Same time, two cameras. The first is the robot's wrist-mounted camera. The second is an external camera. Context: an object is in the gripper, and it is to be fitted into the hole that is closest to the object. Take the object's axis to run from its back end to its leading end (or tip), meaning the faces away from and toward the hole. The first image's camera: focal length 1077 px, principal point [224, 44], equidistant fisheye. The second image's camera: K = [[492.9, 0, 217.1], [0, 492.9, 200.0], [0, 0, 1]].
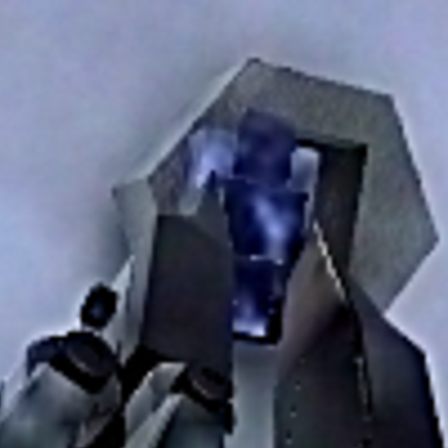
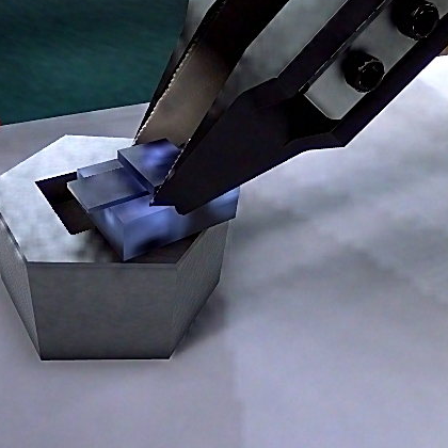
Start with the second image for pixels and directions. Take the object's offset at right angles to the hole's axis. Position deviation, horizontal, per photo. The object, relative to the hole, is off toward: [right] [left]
Right
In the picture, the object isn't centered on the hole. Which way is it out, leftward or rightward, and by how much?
Rightward, 9.6 mm
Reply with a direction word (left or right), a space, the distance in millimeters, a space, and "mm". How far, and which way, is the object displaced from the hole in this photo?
right 9.6 mm
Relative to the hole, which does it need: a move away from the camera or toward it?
away
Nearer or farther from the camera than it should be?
nearer
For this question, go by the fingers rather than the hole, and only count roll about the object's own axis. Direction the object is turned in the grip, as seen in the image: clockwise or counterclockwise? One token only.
counterclockwise
